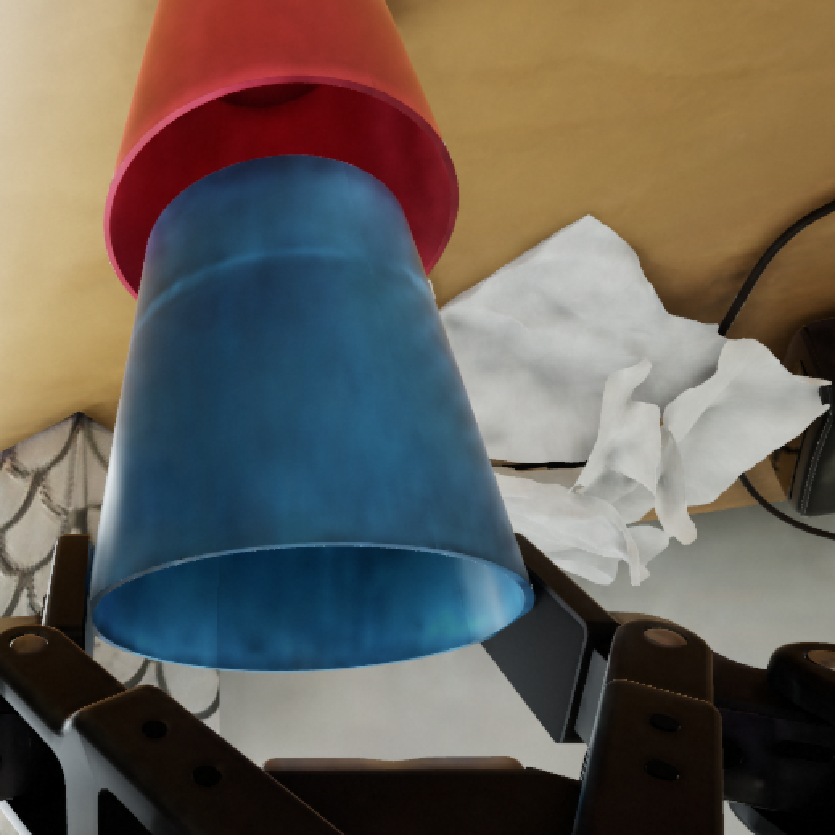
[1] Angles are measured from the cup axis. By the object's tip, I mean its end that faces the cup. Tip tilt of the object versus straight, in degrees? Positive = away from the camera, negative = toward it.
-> -4°
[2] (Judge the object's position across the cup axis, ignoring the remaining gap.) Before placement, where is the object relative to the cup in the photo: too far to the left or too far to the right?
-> It's too far to the left.
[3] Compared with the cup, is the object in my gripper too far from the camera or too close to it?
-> It's too far from the camera.
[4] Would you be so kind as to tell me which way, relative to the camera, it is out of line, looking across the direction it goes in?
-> Away from the camera
